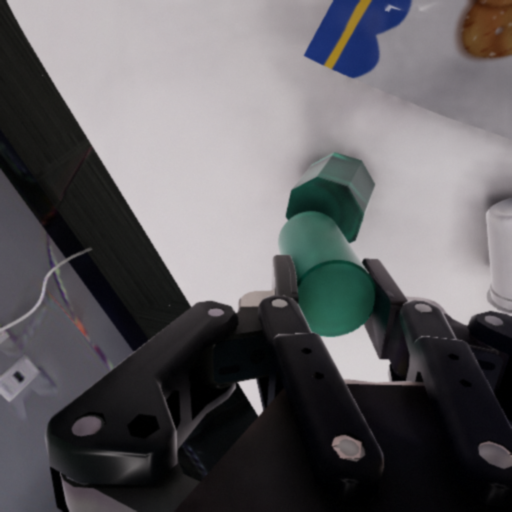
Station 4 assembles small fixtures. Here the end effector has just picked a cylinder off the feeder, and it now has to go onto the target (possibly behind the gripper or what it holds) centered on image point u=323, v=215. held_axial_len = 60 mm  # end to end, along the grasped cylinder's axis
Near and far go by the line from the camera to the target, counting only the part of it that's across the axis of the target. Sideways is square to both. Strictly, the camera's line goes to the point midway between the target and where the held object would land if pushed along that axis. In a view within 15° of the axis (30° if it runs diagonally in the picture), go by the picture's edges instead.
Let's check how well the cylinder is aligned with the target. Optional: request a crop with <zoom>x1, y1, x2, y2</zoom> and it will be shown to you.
<zoom>190, 110, 410, 330</zoom>
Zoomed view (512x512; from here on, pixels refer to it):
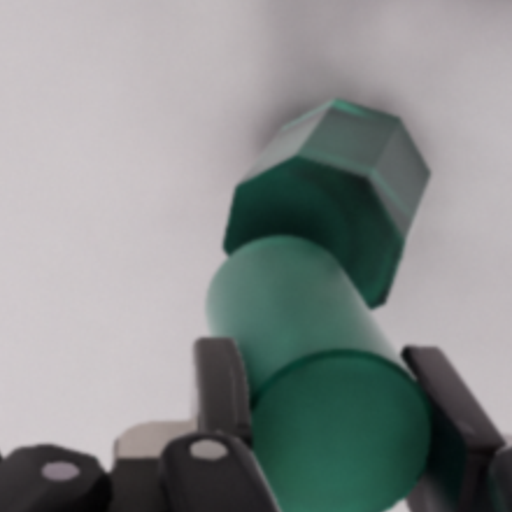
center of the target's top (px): [309, 245]
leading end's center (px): [277, 305]
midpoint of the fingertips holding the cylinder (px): [311, 390]
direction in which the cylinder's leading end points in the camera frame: [-0.03, -0.34, 0.94]
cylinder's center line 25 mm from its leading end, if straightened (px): [240, 368]
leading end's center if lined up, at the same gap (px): [287, 283]
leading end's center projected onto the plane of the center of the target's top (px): [299, 266]
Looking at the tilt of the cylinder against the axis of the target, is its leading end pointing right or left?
left
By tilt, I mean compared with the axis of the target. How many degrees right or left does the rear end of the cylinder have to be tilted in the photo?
16° left.
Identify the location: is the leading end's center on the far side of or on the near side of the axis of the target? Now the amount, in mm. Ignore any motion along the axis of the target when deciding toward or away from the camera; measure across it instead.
far side, 5.6 mm
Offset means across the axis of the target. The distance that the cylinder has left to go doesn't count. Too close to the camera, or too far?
Too far.
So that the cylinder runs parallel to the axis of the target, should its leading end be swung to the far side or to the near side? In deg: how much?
near side, 21°
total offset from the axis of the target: 5.7 mm
